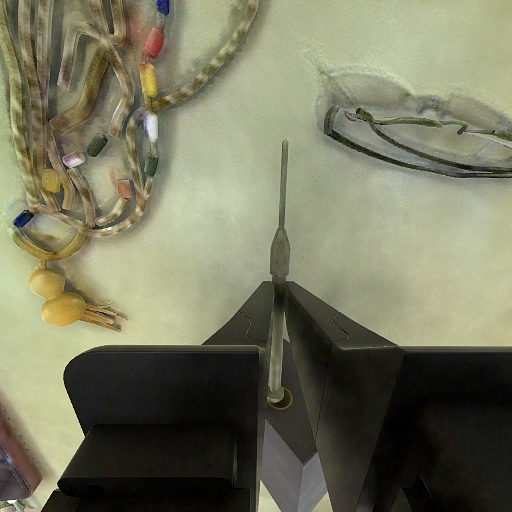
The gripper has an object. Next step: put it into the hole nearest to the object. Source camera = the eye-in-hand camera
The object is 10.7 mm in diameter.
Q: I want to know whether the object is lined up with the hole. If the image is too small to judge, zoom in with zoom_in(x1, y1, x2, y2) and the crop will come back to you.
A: zoom_in(230, 320, 340, 430)
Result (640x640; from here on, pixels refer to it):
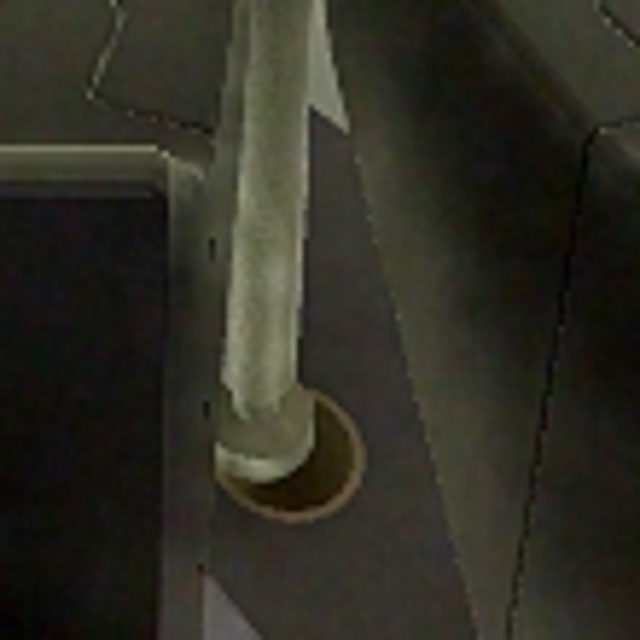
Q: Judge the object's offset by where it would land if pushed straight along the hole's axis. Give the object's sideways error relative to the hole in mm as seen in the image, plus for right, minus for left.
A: -3 mm
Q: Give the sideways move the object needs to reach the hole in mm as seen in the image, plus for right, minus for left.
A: +3 mm
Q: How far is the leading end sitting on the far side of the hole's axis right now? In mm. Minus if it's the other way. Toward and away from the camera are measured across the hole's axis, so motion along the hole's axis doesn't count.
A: -2
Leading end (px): (254, 441)
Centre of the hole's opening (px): (285, 448)
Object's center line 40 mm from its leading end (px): (271, 70)
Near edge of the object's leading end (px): (250, 492)
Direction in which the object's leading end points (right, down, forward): [-0.01, 0.95, 0.32]
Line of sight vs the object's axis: 40.6°
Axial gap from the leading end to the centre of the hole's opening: 2 mm
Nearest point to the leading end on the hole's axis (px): (286, 430)
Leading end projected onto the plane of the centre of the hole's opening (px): (253, 459)
